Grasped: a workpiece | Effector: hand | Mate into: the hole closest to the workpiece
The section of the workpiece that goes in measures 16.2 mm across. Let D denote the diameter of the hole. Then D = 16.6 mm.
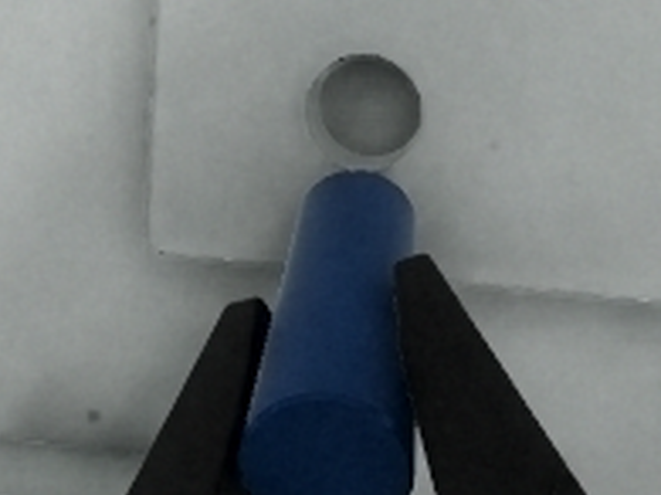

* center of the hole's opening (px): [363, 112]
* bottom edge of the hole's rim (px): [362, 170]
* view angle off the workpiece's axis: 26 degrees

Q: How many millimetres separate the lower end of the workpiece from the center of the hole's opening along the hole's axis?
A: Hard to tell when looking along the axis: probably 5 to 21 mm. A look from the side would settle it.
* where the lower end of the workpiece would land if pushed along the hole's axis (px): [363, 210]

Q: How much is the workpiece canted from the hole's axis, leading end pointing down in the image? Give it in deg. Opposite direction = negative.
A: -14

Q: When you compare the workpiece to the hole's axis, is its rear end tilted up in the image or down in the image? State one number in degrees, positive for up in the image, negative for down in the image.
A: -14

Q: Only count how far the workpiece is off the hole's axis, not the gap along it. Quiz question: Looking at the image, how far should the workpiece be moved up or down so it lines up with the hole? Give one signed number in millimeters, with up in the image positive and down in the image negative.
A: +14.3 mm

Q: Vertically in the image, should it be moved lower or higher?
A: Higher
